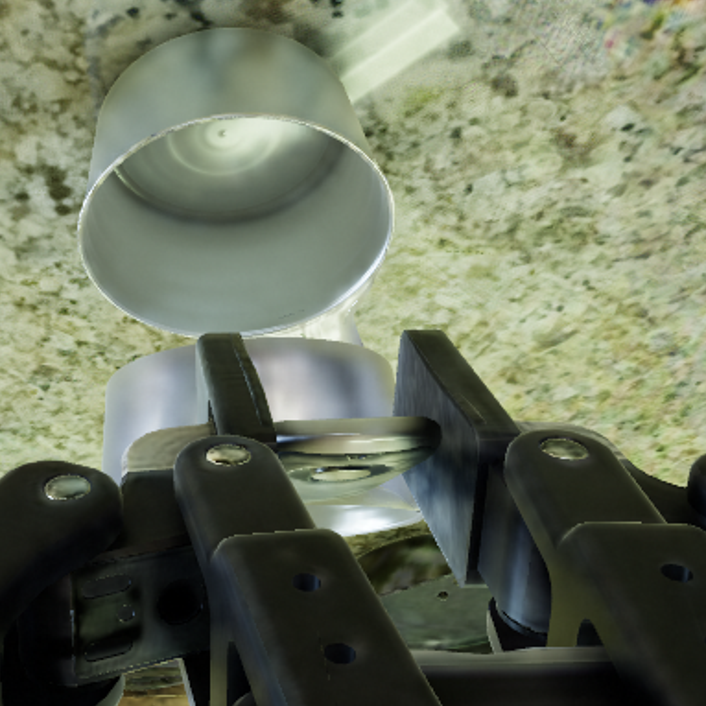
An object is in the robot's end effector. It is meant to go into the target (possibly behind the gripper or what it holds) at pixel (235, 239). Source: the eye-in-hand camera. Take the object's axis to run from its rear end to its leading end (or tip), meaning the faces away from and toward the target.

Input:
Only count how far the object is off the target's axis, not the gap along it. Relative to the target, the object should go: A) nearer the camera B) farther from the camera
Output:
B
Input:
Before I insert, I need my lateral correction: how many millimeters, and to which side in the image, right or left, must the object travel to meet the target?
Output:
1 mm, right
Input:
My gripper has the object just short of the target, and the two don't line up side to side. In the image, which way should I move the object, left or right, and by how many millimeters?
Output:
Right, 1 mm
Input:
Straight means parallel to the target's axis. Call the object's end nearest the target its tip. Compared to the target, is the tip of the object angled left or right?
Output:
Right.
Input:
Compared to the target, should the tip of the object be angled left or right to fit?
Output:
Left.
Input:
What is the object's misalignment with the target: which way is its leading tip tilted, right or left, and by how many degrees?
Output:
Right, 2 degrees
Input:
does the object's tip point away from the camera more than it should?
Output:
no
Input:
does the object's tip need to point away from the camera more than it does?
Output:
yes
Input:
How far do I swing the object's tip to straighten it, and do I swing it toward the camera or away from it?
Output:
23°, away from the camera
